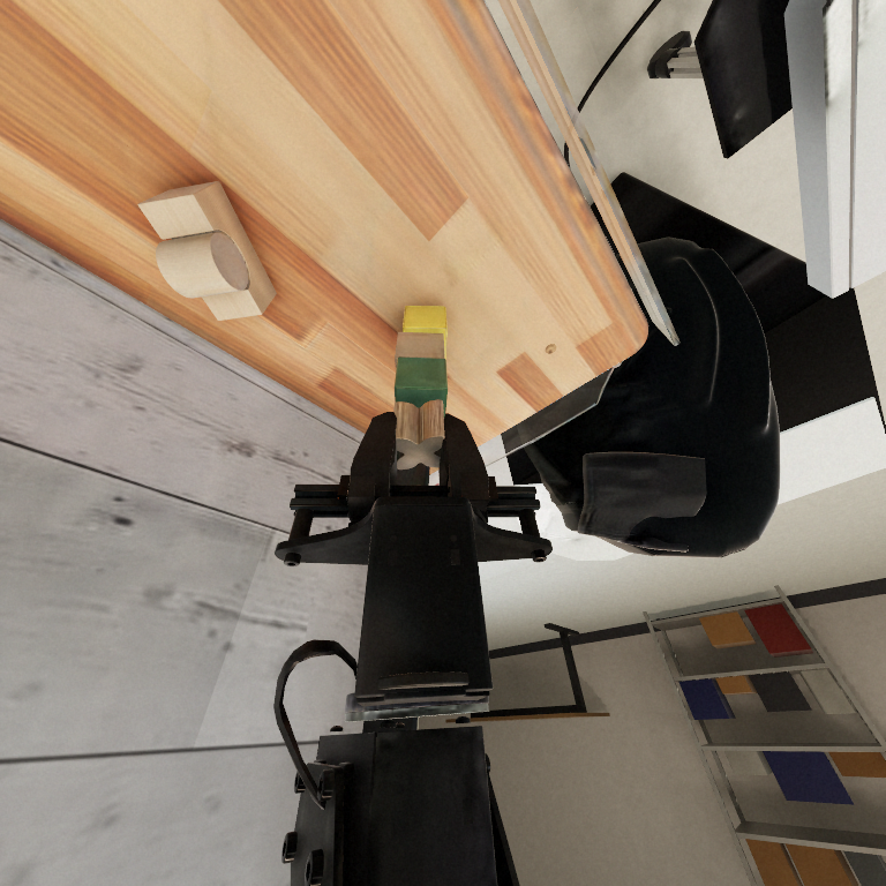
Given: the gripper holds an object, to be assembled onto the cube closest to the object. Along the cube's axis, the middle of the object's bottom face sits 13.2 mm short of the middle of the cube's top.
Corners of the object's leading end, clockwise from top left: (392, 401), (442, 398), (444, 431), (399, 434)
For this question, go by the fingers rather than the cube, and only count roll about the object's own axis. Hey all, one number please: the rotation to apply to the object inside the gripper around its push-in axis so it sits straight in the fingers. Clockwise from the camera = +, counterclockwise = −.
7°
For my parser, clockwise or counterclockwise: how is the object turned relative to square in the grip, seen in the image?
counterclockwise
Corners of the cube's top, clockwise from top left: (393, 386), (448, 388), (444, 426), (396, 425)
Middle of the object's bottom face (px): (420, 417)
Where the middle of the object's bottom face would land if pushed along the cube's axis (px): (420, 400)
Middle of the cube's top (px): (420, 408)
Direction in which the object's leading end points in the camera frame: [-0.03, -0.76, 0.65]
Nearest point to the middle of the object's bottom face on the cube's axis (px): (420, 425)
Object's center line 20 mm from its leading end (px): (419, 447)
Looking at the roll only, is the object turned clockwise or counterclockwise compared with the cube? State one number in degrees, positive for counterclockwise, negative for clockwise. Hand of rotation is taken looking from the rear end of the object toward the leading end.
6
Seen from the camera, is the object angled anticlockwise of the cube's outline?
Yes
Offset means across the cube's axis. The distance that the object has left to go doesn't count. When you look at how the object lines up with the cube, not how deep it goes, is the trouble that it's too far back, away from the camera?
No
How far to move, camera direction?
5.6 mm away from the camera.
